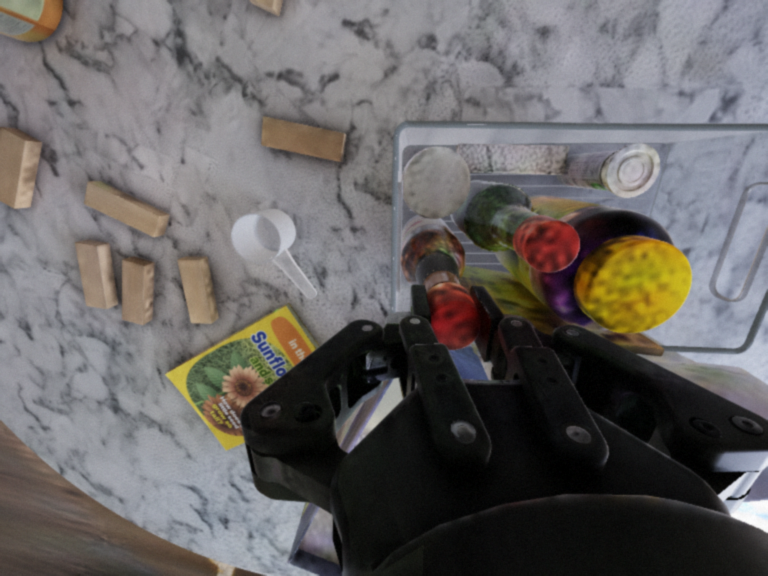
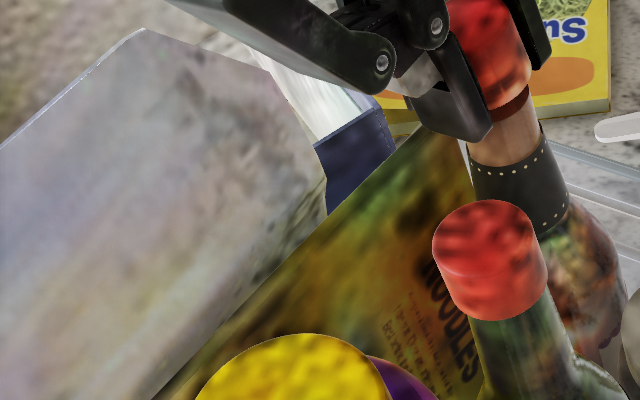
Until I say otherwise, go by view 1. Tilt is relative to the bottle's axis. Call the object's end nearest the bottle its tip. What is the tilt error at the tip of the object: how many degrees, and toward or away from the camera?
4.2° toward the camera
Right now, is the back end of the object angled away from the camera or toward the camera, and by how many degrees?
Away from the camera, 4.2 degrees
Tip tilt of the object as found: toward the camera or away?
As found, the tip is tilted 4.2° toward the camera.
